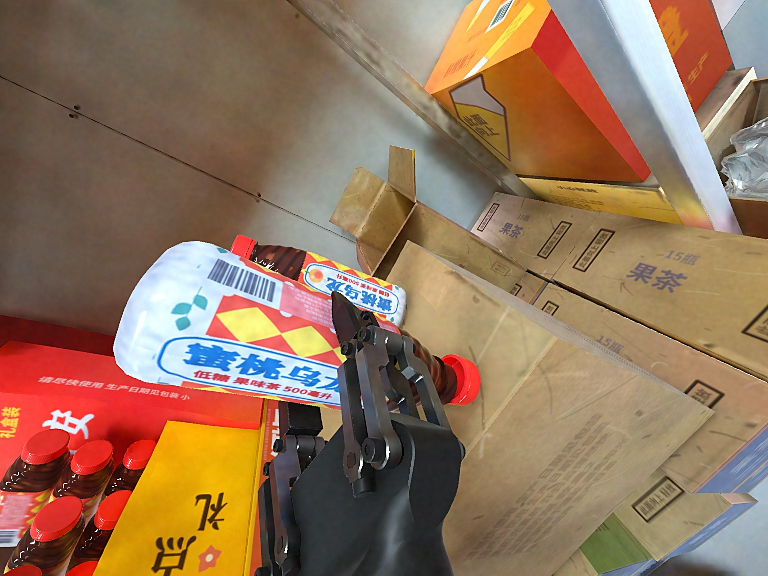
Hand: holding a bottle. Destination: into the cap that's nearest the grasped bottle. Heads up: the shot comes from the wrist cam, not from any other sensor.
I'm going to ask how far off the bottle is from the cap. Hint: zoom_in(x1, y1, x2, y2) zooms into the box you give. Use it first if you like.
zoom_in(270, 250, 510, 490)
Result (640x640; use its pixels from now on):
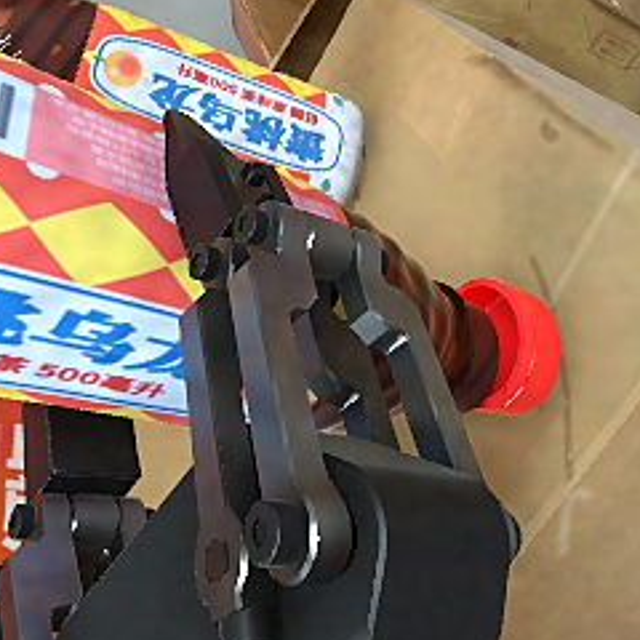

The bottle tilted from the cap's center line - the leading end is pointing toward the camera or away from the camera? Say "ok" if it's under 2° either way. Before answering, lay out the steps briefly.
Leading end at (457, 356)
50 mm back along its center line: (331, 319)
If it were straight, that would be at (325, 324)
The difference has a component of 4.4 px toward the camera
At about 2.01 px/mm, that's 4.4 / 2.01 = 2.2 mm
Its tail end leans asin(2.2 / 50) = 3° that way, so its leading end points away from the camera
=> away

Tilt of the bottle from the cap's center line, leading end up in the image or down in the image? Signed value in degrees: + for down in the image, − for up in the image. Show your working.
Leading end at (457, 356)
50 mm back along its center line: (331, 319)
If it were straight, that would be at (325, 324)
The difference has a component of 6.1 px up in the image
At about 3.75 px/mm, that's 6.1 / 3.75 = 1.6 mm
Its tail end leans asin(1.6 / 50) = 2° that way, so its leading end points down in the image
=> +2
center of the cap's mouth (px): (476, 341)
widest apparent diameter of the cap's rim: 115 px
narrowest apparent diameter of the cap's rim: 80 px
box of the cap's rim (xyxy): [438, 285, 519, 400]
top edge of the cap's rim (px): (485, 285)
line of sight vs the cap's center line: 45°
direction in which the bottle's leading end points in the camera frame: [0.80, 0.37, 0.48]
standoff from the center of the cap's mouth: 5.4 mm
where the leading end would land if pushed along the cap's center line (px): (469, 359)
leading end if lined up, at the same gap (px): (464, 338)
